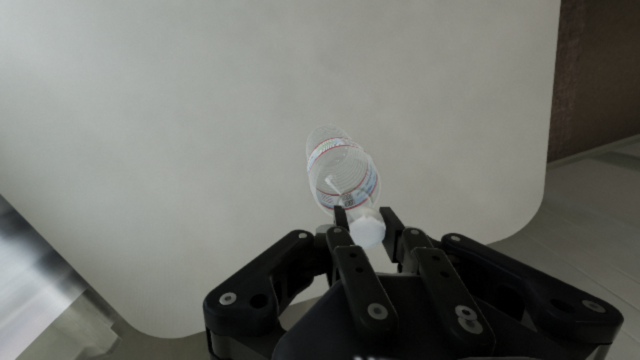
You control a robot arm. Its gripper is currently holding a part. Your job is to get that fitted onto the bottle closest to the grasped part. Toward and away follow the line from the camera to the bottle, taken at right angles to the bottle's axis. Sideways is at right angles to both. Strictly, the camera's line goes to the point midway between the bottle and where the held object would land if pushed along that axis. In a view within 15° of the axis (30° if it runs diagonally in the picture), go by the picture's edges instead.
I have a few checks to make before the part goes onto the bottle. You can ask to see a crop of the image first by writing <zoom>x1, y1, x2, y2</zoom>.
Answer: <zoom>300, 170, 400, 270</zoom>
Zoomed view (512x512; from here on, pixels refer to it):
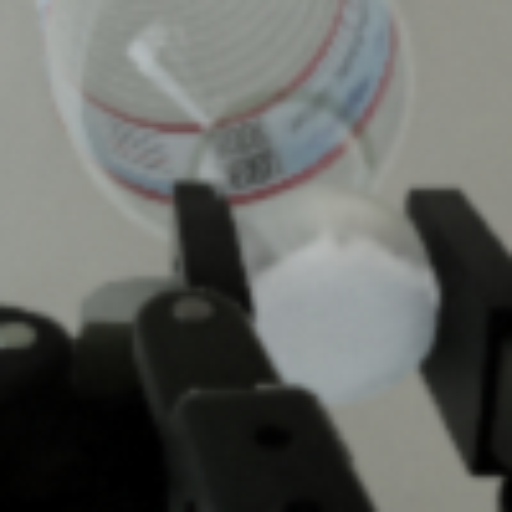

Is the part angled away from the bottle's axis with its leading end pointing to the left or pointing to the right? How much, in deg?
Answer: right, 5 degrees

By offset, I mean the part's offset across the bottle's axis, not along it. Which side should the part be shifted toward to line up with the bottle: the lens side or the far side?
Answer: the lens side

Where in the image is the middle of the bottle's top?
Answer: x=298, y=214

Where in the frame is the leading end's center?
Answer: x=319, y=273

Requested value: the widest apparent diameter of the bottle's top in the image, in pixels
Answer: 168 px

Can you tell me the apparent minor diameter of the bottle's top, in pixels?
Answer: 140 px

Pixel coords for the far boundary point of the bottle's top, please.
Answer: x=327, y=277

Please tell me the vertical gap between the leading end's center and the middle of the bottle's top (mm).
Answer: 2.9 mm

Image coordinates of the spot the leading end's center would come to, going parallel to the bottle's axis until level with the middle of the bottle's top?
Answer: x=313, y=261

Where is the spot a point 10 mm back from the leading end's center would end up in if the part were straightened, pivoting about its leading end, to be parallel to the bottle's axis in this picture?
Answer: x=339, y=316

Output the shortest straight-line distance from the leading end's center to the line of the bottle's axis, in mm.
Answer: 8.0 mm
